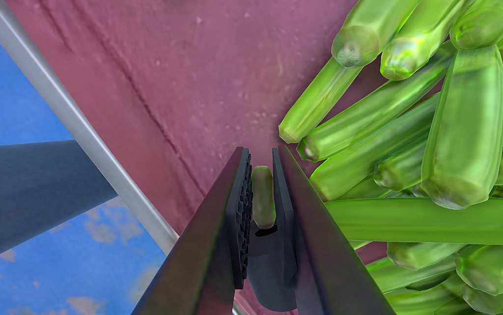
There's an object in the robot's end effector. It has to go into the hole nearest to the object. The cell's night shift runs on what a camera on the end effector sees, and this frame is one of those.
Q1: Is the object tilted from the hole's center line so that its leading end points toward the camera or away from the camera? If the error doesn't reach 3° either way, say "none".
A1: away

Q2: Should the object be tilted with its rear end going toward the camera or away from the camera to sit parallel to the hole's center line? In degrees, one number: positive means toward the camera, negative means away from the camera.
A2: -11

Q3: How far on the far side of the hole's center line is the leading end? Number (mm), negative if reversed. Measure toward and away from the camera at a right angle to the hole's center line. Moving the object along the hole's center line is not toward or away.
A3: 0

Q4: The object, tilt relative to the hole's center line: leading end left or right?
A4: left

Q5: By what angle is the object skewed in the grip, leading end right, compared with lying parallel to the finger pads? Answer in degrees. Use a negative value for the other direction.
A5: 4

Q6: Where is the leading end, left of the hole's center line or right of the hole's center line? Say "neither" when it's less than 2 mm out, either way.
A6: neither
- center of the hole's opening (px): (267, 230)
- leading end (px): (265, 225)
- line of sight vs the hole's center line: 61°
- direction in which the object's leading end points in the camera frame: [0.13, 0.94, 0.31]
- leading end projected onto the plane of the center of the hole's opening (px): (267, 230)
